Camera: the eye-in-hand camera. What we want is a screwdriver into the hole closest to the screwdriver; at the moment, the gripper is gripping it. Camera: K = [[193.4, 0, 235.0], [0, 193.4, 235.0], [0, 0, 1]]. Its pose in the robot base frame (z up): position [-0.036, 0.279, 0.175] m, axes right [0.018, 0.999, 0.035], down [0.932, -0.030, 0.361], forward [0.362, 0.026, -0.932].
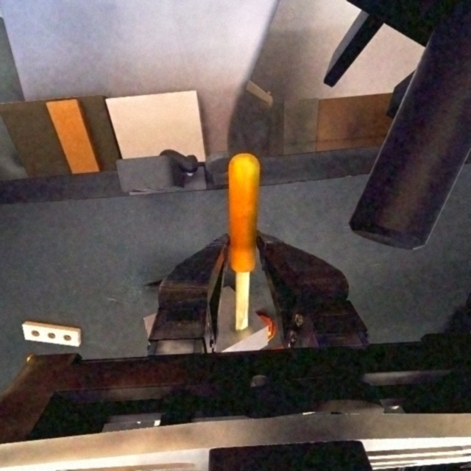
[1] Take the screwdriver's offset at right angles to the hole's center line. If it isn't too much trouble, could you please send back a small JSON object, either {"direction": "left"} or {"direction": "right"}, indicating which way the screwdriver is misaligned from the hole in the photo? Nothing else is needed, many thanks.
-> {"direction": "right"}
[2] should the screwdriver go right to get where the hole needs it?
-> no
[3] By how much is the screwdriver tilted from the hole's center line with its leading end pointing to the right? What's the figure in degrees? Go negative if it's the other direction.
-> -1
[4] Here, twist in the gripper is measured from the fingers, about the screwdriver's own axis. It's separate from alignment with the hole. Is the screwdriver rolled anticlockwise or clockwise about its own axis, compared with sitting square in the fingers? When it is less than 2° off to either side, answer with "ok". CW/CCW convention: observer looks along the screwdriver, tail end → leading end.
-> Anticlockwise
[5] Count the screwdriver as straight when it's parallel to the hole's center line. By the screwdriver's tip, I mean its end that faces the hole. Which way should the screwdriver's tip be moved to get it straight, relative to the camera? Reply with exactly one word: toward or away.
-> toward
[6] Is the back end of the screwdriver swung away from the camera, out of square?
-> No
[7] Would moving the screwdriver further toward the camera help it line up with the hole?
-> No
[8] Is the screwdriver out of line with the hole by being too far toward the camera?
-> Yes
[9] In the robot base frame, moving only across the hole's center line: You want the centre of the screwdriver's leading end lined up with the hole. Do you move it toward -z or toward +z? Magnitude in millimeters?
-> -z, 3.3 mm
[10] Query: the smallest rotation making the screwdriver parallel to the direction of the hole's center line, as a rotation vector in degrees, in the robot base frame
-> [0, -7, 1]
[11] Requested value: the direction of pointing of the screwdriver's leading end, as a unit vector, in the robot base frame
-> [0.99, -0.01, -0.11]
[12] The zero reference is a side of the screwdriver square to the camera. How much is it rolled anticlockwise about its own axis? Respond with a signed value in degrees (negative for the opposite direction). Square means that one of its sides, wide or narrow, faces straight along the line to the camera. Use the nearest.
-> +33
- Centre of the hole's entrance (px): (236, 326)
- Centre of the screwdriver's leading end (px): (241, 328)
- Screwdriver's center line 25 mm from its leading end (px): (242, 310)
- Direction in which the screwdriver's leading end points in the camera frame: [0.01, 0.88, 0.47]
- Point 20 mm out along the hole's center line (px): (236, 310)
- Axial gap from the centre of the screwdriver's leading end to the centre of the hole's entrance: 1.1 mm
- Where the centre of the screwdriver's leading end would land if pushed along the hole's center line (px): (241, 329)
